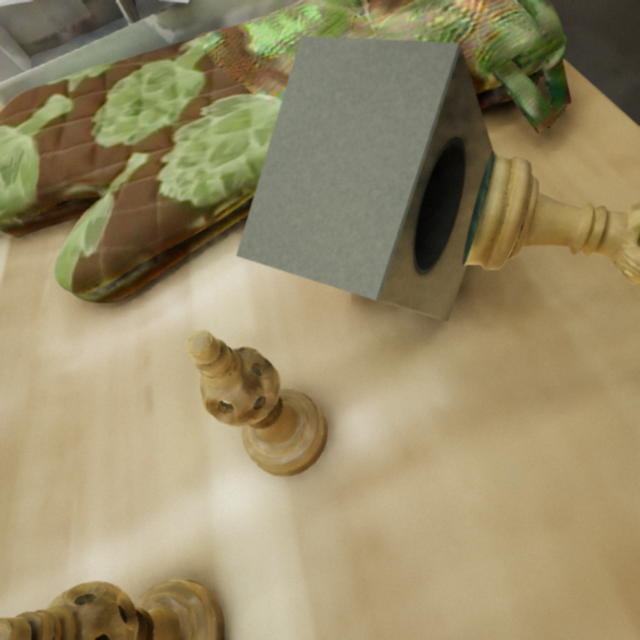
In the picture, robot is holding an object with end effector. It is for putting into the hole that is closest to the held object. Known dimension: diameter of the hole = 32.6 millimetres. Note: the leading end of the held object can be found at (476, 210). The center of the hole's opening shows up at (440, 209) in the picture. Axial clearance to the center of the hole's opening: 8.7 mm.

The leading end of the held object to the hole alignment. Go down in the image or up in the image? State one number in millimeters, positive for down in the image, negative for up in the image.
1.5

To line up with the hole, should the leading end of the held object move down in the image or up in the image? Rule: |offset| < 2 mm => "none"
none

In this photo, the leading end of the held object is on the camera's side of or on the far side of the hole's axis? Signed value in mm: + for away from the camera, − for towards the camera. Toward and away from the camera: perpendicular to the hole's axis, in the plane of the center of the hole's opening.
1.2

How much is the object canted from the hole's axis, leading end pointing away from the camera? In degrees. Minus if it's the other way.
-16

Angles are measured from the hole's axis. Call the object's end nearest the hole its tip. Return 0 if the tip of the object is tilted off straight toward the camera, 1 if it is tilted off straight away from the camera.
0

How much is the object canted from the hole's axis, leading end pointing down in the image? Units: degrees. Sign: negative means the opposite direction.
1

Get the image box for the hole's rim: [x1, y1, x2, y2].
[415, 143, 463, 270]

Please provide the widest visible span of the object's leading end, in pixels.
119 px

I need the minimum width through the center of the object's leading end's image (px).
8 px

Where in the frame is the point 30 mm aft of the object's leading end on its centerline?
(603, 233)

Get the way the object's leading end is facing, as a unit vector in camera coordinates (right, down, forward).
[-0.95, -0.23, 0.19]

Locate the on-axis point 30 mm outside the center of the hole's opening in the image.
(564, 235)

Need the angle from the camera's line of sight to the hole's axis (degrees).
74°

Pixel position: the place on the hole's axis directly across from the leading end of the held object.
(473, 216)

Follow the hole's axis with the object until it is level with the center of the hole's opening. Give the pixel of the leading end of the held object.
(443, 203)
